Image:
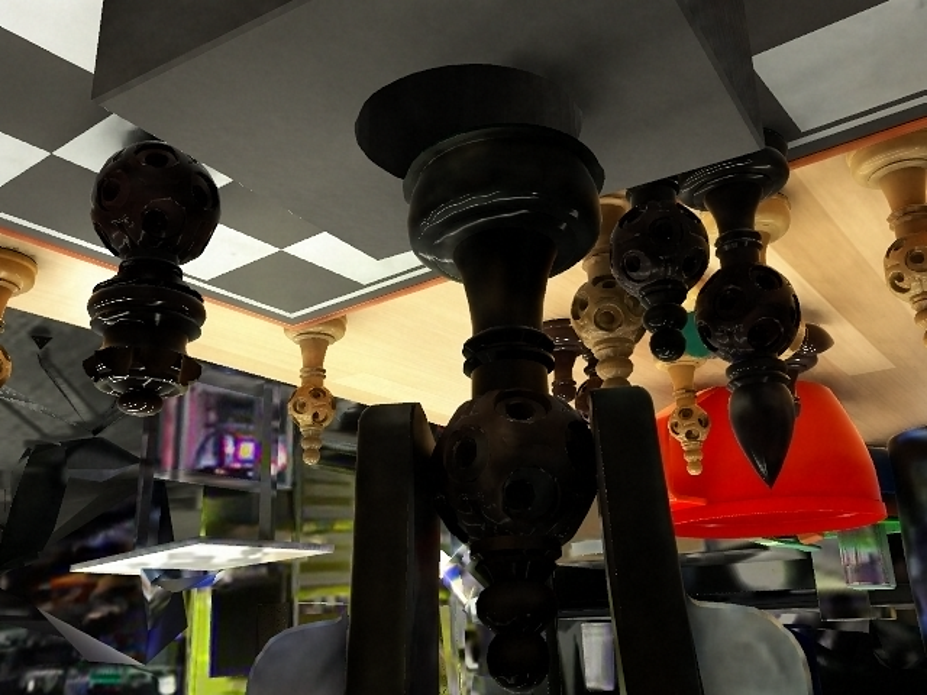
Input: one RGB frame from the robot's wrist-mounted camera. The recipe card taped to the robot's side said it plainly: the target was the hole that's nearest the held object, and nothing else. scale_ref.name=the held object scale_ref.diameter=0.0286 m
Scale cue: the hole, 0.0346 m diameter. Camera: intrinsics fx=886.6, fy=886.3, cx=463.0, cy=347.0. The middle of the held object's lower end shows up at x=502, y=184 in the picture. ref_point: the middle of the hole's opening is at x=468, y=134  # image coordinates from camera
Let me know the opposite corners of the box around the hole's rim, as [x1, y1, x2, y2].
[354, 63, 583, 189]

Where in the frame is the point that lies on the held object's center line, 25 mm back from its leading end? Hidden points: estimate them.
x=510, y=342

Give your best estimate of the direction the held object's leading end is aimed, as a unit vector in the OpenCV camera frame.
[-0.02, -0.92, 0.40]

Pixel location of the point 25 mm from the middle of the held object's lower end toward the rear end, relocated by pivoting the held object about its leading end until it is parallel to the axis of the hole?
x=510, y=348

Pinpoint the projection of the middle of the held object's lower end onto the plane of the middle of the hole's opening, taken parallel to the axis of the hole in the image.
x=499, y=114

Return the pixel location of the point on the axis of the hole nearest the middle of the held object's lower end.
x=470, y=201

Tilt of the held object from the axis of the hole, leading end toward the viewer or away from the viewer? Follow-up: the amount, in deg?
away, 5 deg

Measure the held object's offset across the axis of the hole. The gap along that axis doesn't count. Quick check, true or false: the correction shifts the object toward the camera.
False

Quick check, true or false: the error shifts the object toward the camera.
True
